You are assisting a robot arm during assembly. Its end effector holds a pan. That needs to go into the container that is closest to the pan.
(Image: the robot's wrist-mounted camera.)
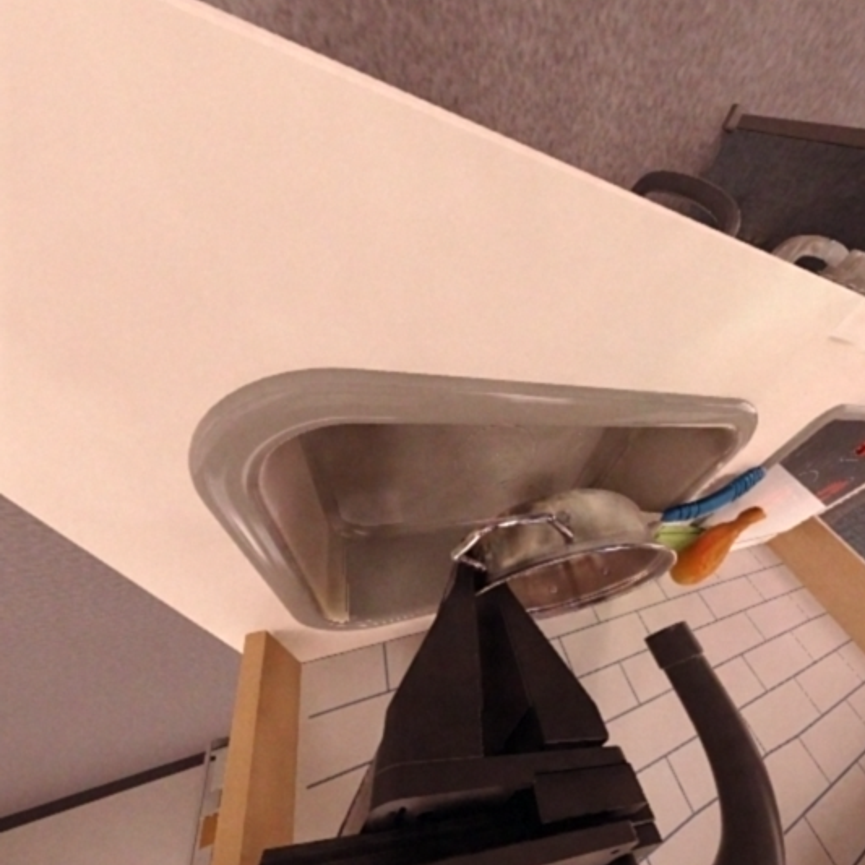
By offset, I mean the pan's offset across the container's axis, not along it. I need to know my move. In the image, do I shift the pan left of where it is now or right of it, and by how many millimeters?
Left of it, 10.4 mm

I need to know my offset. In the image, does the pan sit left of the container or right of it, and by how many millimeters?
Right of it, 10.4 mm

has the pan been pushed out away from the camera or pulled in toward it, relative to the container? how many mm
pulled in toward the camera, 15.0 mm

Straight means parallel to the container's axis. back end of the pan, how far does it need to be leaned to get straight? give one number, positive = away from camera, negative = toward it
-2°

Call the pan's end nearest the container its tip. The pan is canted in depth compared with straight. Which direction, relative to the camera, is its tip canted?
Toward the camera

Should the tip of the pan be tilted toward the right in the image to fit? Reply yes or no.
no

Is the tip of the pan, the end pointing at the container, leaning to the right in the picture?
Yes

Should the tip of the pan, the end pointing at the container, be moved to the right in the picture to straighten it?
No
